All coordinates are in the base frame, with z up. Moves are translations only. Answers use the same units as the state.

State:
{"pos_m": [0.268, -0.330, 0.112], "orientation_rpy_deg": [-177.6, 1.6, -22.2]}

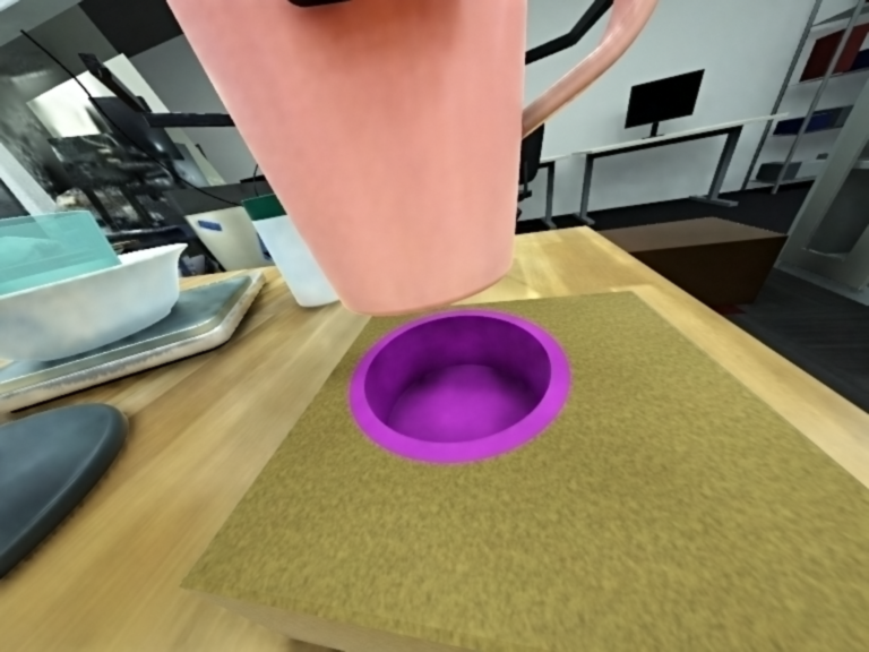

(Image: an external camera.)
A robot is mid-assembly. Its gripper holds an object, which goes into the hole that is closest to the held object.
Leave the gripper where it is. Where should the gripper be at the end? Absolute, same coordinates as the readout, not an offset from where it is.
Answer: [0.268, -0.330, 0.112]
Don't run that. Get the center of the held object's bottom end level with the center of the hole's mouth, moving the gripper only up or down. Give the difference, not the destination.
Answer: [0.000, 0.000, -0.026]
